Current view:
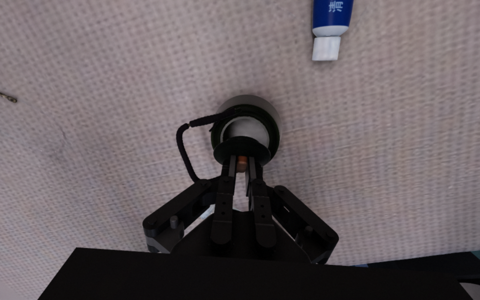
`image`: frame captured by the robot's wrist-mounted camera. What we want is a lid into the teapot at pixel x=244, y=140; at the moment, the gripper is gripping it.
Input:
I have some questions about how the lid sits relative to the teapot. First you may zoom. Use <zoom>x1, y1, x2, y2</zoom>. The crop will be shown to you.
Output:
<zoom>200, 100, 300, 200</zoom>
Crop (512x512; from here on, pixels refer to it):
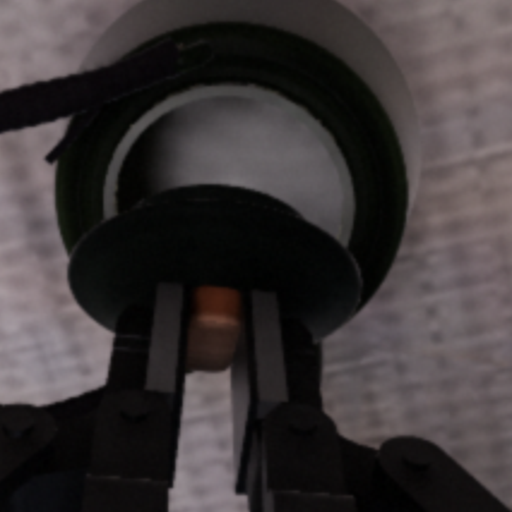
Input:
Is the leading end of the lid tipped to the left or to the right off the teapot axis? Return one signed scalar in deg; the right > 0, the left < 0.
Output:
-7
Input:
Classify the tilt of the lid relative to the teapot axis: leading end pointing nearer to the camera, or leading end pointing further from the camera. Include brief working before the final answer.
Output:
If it were straight, the lid would be seen about 20° from end-on
It's seen about 57° from end-on
Its rear end leans 57 - 20 = 37° further from the camera, so its leading end points nearer to the camera
Answer: nearer
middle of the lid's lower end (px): (216, 240)
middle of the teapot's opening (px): (227, 209)
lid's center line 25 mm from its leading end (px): (210, 343)
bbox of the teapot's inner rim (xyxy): [114, 97, 342, 312]
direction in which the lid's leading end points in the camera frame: [0.06, -0.85, 0.53]
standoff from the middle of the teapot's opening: 21.8 mm
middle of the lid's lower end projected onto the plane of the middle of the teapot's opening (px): (223, 208)
